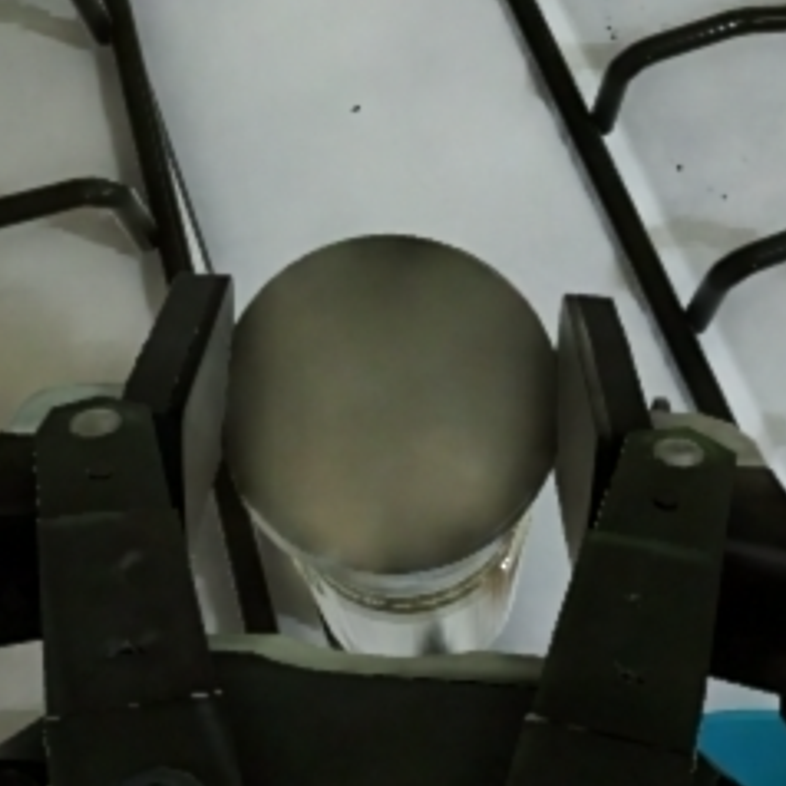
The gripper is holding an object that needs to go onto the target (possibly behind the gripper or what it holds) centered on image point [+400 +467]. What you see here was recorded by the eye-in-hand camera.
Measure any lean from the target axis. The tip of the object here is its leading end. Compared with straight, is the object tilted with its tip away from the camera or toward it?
It's tilted with its tip away from the camera.
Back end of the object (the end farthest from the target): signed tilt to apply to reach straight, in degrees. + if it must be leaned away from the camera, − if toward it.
4°
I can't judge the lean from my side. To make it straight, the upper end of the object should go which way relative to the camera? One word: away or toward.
away
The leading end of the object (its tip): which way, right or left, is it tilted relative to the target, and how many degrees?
Left, 4°
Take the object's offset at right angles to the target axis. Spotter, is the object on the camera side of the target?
Yes
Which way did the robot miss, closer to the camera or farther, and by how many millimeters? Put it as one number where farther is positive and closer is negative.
-1.4 mm
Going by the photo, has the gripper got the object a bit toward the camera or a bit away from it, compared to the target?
A bit toward the camera, 1.4 mm.
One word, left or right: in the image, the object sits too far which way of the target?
left
